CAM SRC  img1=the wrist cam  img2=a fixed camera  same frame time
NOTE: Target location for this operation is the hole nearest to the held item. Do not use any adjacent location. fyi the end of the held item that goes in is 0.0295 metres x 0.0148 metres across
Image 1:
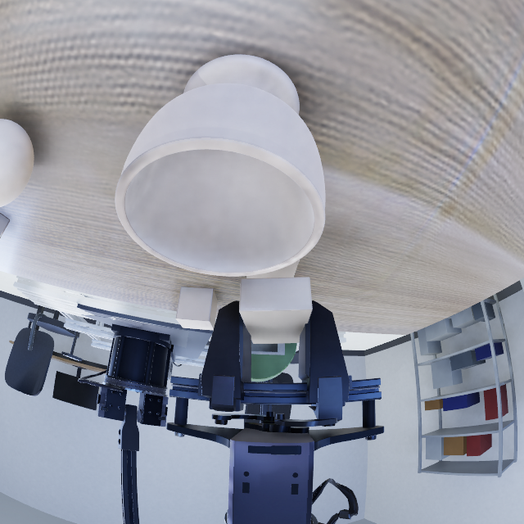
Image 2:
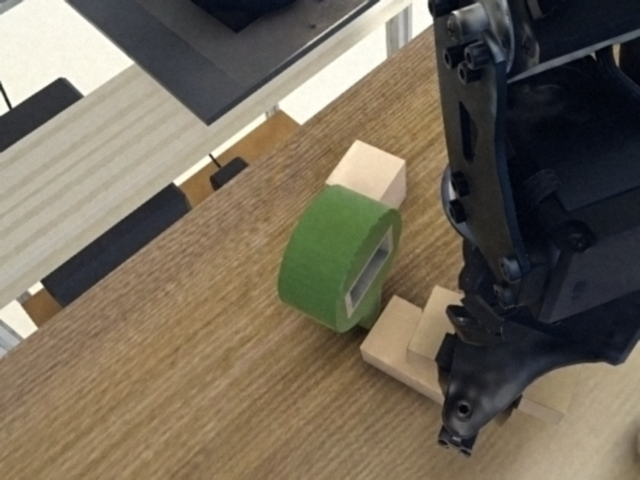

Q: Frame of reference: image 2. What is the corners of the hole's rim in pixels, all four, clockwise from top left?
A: [387, 233], [388, 253], [352, 310], [349, 292]

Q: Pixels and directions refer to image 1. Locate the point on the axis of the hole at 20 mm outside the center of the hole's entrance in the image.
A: [258, 333]

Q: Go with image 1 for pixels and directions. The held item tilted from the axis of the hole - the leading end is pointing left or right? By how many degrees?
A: Right, 5.2°

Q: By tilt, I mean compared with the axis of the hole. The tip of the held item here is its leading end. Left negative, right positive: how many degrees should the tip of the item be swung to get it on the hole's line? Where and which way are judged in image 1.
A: -5.2°

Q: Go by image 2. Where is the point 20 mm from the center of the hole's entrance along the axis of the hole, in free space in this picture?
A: [413, 292]

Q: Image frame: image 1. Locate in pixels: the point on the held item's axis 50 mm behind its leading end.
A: [275, 302]

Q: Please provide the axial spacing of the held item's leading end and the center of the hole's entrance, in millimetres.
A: 29 mm

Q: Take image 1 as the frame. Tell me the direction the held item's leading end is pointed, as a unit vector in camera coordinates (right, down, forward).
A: [0.07, 0.50, 0.86]

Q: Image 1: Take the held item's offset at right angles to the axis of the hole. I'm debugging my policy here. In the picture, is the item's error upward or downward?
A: Downward

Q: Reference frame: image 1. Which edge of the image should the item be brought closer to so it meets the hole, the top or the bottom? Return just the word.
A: top

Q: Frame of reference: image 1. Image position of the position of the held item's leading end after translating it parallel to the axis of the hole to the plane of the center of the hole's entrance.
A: [273, 342]

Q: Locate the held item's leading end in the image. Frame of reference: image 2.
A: [420, 323]

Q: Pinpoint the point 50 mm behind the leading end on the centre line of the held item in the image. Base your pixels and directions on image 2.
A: [547, 373]

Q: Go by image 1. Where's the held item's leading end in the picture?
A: [277, 331]

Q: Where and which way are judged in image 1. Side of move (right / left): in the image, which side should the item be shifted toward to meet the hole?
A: Left

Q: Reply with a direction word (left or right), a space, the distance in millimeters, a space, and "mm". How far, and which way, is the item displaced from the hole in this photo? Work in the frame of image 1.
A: right 11 mm

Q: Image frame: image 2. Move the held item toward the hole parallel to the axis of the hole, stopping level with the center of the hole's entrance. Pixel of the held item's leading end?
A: [356, 292]

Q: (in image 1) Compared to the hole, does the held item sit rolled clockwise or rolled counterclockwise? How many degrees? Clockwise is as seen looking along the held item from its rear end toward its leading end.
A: Counterclockwise, 1.8°

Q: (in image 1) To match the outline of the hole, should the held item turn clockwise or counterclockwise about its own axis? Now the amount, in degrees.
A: Clockwise, 1.8°

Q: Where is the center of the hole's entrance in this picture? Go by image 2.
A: [370, 271]

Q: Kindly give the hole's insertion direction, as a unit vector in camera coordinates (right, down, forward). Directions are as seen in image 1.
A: [-0.02, 0.50, 0.87]

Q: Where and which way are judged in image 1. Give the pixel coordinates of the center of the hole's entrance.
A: [258, 340]
